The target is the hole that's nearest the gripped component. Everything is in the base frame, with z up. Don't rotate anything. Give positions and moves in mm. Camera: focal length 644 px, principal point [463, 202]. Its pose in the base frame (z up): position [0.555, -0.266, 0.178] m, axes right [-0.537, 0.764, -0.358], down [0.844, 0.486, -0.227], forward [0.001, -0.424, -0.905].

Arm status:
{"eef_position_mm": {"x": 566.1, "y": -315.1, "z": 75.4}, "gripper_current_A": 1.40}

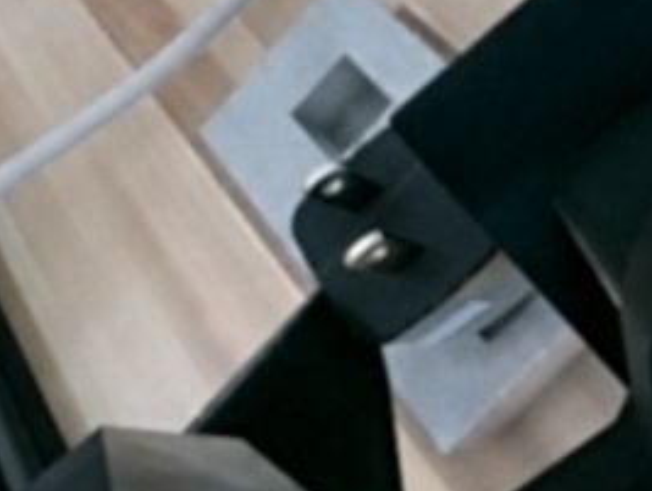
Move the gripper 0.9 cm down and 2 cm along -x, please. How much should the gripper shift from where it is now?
{"x": -20.0, "y": 0.0, "z": -9.0}
